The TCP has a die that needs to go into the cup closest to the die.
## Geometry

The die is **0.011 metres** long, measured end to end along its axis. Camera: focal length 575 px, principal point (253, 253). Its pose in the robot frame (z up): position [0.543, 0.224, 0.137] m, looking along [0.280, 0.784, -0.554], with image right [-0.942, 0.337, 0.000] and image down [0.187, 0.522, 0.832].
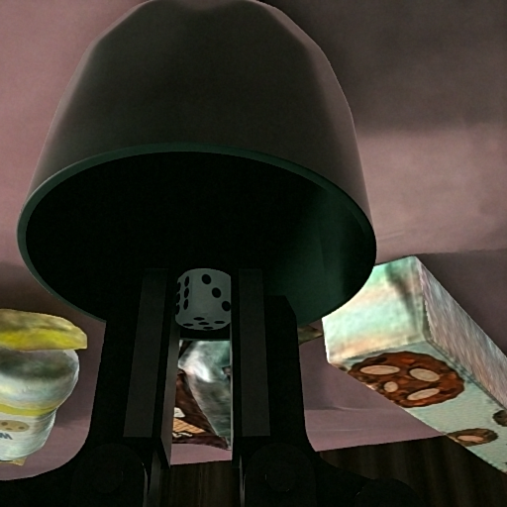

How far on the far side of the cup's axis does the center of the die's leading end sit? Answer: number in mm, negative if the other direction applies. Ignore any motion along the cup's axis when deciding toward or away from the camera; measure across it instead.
0.9

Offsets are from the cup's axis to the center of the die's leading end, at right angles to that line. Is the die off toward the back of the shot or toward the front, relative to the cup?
Toward the back

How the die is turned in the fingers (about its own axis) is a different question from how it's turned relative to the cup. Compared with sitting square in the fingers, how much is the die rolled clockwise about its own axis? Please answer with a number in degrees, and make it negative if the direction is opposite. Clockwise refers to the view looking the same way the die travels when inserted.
30

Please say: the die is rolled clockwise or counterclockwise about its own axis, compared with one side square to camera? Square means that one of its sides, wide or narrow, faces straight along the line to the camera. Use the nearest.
Clockwise

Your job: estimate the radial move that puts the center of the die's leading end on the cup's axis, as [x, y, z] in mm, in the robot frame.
[0.7, -1.3, 0.0]

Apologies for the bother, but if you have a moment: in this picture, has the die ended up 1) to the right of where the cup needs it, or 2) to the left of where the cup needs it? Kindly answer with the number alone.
1

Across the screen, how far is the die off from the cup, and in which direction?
1.2 mm to the right

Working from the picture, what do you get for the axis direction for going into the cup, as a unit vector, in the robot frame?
[0.00, 0.00, -1.00]

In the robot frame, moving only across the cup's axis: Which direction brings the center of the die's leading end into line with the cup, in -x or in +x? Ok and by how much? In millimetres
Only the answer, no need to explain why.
0.7 mm +x

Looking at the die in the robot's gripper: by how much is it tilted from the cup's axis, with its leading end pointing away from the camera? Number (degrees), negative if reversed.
-10
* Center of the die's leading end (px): (205, 276)
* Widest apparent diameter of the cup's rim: 341 px
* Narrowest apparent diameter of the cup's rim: 186 px
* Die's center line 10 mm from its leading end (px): (203, 320)
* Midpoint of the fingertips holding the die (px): (203, 316)
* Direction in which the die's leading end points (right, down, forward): [-0.01, -0.92, 0.40]
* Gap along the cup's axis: 1.8 mm
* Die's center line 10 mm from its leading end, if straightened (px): (202, 317)
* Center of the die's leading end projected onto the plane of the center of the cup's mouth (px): (205, 270)
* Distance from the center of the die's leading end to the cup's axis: 1.5 mm
